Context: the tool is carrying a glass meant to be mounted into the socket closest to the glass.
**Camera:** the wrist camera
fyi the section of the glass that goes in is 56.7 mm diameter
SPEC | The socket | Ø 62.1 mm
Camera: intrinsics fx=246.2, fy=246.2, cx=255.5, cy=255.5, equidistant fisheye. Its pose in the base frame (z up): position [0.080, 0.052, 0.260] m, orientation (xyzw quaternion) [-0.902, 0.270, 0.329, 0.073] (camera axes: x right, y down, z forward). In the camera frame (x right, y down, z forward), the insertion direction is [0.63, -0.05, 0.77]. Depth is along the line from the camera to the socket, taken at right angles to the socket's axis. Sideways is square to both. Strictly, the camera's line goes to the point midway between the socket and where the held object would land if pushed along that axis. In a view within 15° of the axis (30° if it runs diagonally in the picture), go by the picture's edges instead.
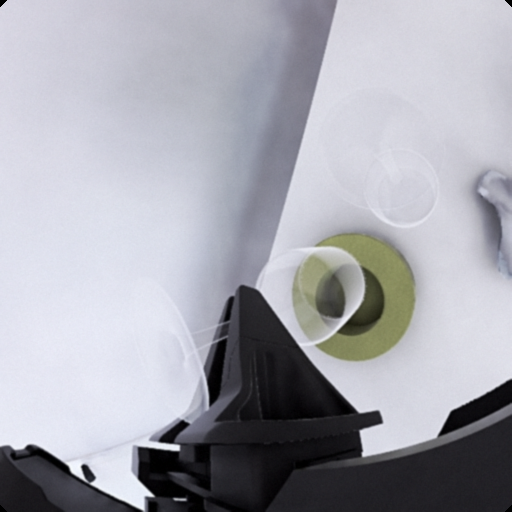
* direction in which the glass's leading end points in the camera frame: [0.68, -0.12, 0.72]
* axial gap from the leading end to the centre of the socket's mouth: 29.9 mm
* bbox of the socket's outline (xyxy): [315, 263, 384, 335]
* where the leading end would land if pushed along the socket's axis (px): (344, 278)
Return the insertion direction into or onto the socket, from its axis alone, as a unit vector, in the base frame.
[0.00, 0.00, -1.00]
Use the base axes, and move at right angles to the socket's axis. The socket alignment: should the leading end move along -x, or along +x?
-x
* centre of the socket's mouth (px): (348, 300)
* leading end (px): (331, 283)
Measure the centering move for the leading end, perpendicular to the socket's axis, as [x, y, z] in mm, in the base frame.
[-7.0, -17.9, 0.0]
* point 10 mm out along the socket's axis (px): (344, 303)
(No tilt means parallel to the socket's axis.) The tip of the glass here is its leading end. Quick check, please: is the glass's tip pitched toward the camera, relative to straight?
Yes
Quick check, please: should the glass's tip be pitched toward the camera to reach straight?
No
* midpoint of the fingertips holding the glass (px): (243, 295)
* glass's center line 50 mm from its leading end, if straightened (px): (297, 296)
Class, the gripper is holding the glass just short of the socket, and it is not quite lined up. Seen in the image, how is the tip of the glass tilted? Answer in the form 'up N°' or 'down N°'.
up 2°
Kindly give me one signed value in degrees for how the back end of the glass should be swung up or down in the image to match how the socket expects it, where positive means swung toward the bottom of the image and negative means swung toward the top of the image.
-2°
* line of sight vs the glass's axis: 29°
